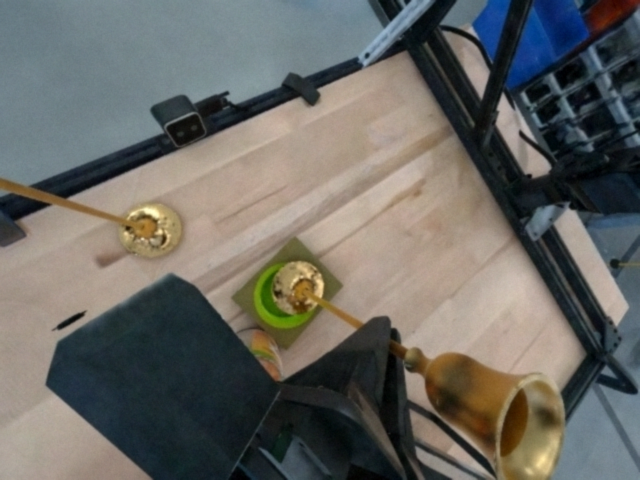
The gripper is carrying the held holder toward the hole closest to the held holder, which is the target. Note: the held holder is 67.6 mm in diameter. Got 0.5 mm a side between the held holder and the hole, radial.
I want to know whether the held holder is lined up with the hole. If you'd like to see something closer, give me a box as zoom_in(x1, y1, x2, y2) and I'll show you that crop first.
zoom_in(230, 200, 490, 460)
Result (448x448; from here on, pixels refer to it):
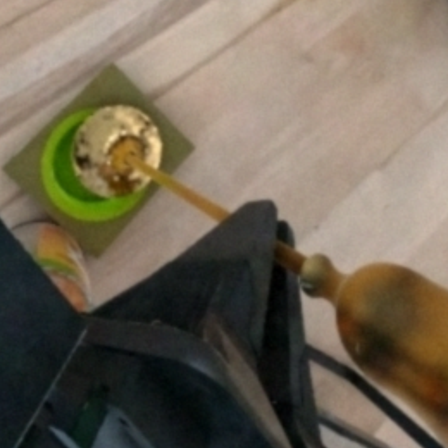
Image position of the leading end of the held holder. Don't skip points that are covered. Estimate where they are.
(117, 150)
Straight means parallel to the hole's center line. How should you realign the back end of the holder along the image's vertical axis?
Tilt it up
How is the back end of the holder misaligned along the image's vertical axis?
Tilted down
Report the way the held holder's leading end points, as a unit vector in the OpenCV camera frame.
[-0.36, 0.03, 0.93]
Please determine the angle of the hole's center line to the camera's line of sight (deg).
10°
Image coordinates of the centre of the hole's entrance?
(99, 163)
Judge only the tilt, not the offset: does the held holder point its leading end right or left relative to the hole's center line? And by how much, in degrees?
Left, 6°
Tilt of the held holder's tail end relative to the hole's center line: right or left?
Right
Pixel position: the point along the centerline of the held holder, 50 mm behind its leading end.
(138, 164)
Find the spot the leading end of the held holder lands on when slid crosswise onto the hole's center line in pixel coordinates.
(100, 164)
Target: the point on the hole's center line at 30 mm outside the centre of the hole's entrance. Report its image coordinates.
(104, 169)
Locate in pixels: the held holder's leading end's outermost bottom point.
(115, 196)
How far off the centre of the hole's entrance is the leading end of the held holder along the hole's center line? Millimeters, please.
Unclear when looking along the axis: roughly 0 to 23 mm. A side view would help.
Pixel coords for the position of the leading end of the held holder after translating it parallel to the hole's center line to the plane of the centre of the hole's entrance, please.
(116, 149)
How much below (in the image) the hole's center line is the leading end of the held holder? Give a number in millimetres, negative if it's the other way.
-10
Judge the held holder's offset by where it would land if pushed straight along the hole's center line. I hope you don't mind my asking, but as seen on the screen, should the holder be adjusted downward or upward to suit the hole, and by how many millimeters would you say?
Downward, 10 mm
